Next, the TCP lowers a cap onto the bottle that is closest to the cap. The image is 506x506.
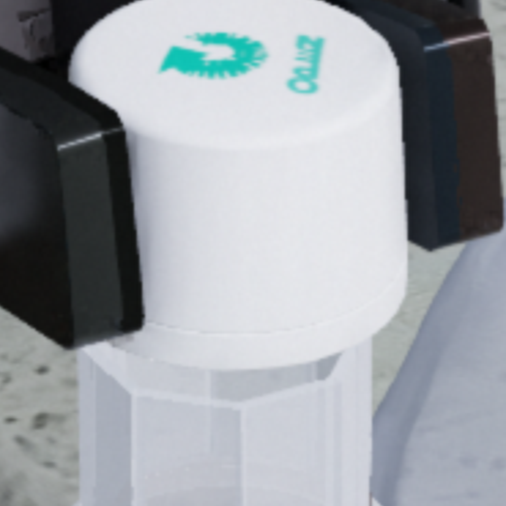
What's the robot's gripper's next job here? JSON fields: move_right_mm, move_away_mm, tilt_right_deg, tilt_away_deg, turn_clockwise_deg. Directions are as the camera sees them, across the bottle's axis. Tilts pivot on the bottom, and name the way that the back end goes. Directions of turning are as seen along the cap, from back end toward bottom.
{"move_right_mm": -0.5, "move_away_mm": 1.8, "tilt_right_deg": -1, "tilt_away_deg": 2, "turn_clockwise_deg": 0}
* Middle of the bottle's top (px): (224, 337)
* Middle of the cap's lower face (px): (229, 280)
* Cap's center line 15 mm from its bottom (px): (233, 138)
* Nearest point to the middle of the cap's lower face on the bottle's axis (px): (224, 270)
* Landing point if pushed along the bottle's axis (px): (230, 346)
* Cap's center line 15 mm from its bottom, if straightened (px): (229, 135)
